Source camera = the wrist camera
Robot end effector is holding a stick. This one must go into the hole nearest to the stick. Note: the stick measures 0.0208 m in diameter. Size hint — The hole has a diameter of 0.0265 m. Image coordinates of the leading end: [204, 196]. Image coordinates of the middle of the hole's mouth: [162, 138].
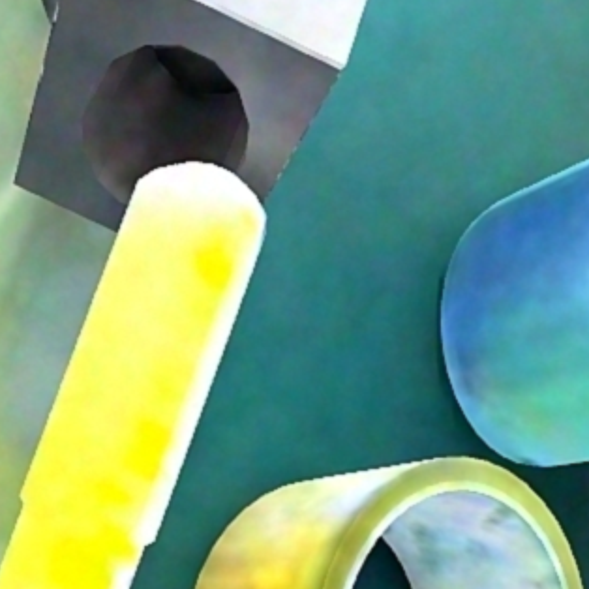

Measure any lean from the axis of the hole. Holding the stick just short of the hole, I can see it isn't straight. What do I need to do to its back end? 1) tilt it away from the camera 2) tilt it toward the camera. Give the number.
2

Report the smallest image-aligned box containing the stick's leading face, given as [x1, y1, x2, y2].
[149, 153, 262, 233]

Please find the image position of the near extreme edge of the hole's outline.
[196, 50]

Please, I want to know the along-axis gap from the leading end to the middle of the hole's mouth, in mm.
9.1

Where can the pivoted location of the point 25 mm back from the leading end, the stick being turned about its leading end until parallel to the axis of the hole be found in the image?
[160, 305]

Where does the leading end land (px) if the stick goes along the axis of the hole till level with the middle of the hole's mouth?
[219, 161]

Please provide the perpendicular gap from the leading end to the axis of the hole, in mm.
9.7
